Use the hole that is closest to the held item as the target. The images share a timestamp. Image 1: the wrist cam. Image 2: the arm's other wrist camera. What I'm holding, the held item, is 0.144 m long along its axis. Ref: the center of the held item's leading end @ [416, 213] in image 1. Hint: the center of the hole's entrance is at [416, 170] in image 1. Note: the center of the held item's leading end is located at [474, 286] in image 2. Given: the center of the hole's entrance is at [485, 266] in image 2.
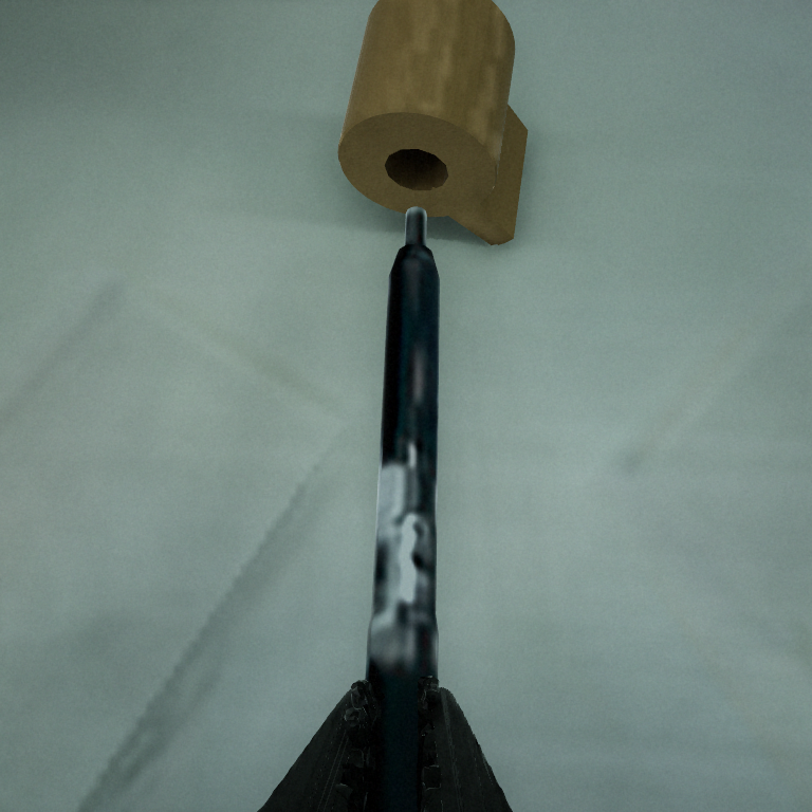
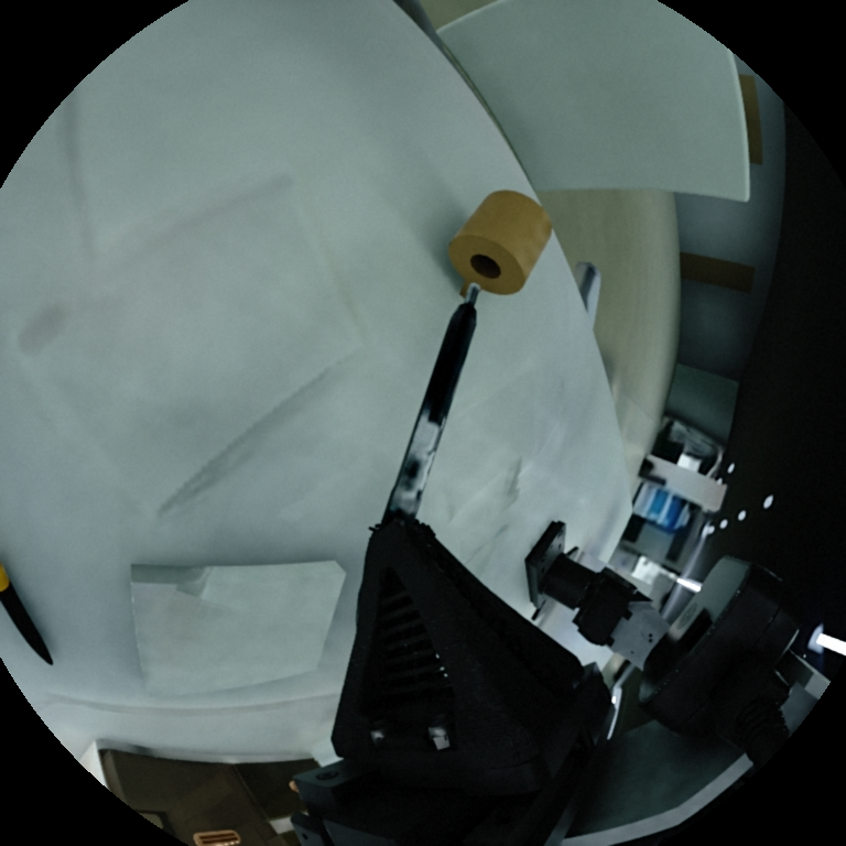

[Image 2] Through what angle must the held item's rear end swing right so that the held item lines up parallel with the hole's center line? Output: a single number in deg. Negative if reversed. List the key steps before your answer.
Leading end at [474, 286]
50 mm back along its center line: [438, 399]
If it were straight, that would be at [411, 387]
The difference has a component of 29.0 px right
At about 2.77 px/mm, that's 29.0 / 2.77 = 10.5 mm
Its rear end leans asin(10.5 / 50) = 12° that way, so its leading end points left
Final answer: -12

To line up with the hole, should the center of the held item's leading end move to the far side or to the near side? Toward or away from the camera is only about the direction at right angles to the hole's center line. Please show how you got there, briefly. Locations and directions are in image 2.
Image 2: leading end at [474, 286], hole at [485, 266]
Image 1: leading end at [416, 213], hole at [416, 170]
Let g be the gap along the axis, d the offset away from image 2's camera, and s the offset to the right in image 2
s ≈ 0.7 mm
In image 2 it looks 9.3 mm out along the axis: 0.81 g + 0.59 d = 9.3
In image 1 it looks 1.7 mm across the axis (right is positive): 0.75 d + 0.66 s = 1.7
Solving: g = 10.3 mm, d = 1.7 mm
Final answer: near side
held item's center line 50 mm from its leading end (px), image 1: [409, 422]
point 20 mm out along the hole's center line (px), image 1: [401, 250]
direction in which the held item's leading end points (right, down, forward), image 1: [0.03, -0.90, 0.43]
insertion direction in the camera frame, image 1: [0.16, -0.95, 0.27]
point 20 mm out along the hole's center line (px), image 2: [463, 300]
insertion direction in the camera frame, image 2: [0.51, -0.85, 0.13]
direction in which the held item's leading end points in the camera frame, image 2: [0.31, -0.94, 0.15]
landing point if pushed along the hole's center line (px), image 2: [485, 269]
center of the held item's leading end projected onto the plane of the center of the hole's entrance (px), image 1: [423, 173]
